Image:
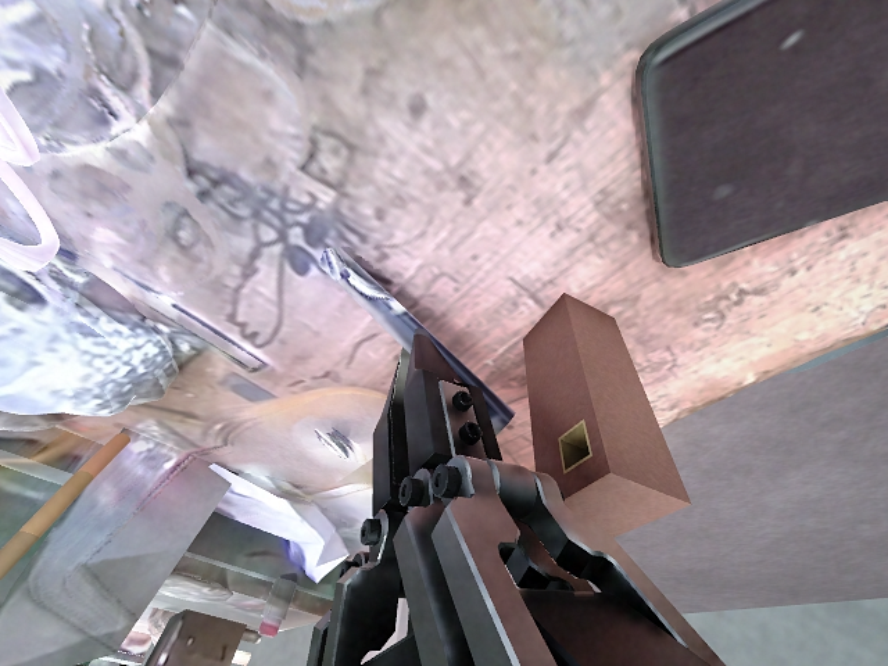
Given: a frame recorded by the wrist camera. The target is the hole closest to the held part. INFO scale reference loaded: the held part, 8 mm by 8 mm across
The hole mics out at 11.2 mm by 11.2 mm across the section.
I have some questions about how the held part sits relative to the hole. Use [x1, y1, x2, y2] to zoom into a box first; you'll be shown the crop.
[490, 360, 640, 510]
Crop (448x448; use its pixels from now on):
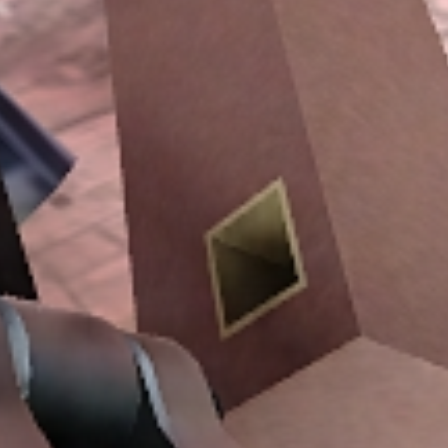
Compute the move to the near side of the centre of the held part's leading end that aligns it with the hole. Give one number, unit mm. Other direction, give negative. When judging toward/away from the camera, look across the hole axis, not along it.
+16.7
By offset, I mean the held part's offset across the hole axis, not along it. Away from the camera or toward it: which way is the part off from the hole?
away
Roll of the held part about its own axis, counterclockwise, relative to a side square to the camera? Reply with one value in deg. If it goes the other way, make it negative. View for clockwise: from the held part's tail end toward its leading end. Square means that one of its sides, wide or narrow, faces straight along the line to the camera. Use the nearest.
-34
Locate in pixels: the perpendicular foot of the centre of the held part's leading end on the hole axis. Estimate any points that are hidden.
(123, 207)
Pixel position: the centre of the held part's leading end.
(48, 194)
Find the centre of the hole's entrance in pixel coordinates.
(251, 257)
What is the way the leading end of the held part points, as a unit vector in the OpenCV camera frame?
[0.72, 0.67, -0.21]
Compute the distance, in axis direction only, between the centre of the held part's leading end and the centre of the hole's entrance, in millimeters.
16.2
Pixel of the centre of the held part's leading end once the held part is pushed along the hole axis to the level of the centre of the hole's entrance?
(163, 239)
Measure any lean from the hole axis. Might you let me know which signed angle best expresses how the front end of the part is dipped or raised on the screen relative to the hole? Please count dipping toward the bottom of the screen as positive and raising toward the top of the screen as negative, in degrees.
+23°
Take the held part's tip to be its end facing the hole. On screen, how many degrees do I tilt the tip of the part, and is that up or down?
23°, up
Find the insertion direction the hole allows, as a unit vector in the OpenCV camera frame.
[0.89, 0.39, 0.22]
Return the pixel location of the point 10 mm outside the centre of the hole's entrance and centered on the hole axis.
(173, 226)
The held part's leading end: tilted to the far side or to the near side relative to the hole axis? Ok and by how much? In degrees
22° to the near side
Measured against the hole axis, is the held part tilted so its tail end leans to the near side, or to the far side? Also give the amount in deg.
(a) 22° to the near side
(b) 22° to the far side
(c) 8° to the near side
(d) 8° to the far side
b
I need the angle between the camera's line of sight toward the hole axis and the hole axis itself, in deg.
53
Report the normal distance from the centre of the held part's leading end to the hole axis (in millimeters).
16.8
